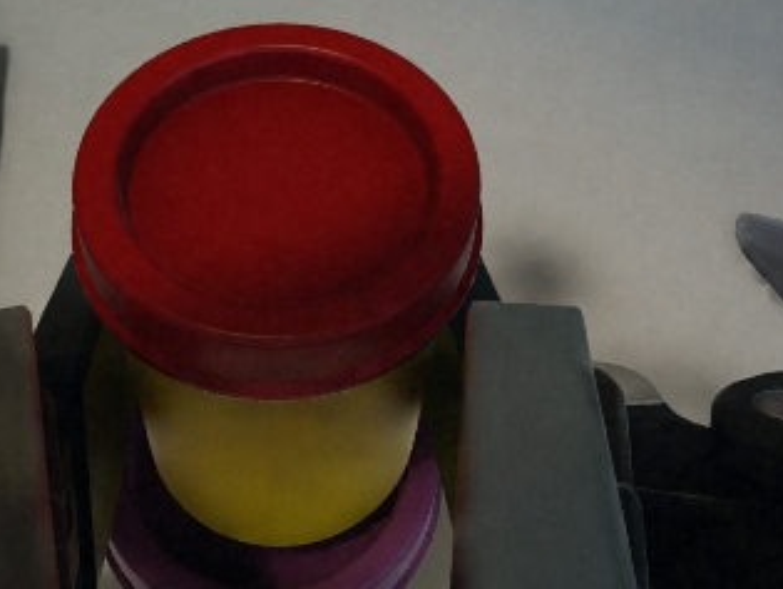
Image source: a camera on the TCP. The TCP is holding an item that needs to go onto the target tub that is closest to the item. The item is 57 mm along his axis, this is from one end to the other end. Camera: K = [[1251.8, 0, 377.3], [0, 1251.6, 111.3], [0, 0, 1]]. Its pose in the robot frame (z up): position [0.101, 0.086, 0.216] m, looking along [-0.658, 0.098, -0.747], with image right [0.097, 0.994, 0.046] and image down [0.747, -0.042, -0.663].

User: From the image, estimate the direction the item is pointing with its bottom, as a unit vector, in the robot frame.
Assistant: [-0.02, 0.00, -1.00]
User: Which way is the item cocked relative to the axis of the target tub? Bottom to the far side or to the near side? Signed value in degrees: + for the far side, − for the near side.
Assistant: +1
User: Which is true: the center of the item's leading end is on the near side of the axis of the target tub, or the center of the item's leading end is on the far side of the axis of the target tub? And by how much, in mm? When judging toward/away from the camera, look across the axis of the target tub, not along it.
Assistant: far side, 3.2 mm
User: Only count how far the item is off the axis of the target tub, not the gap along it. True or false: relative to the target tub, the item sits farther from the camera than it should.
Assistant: True
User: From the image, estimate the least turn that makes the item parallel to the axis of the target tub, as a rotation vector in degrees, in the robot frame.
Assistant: [0, -1, 0]
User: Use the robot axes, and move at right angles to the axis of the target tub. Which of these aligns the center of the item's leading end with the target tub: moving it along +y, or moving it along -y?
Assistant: -y
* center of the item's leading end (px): (283, 420)
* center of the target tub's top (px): (268, 447)
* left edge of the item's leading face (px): (150, 427)
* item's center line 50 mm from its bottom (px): (279, 204)
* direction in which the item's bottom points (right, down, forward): [-0.05, 0.65, 0.76]
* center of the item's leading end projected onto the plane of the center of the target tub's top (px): (283, 425)
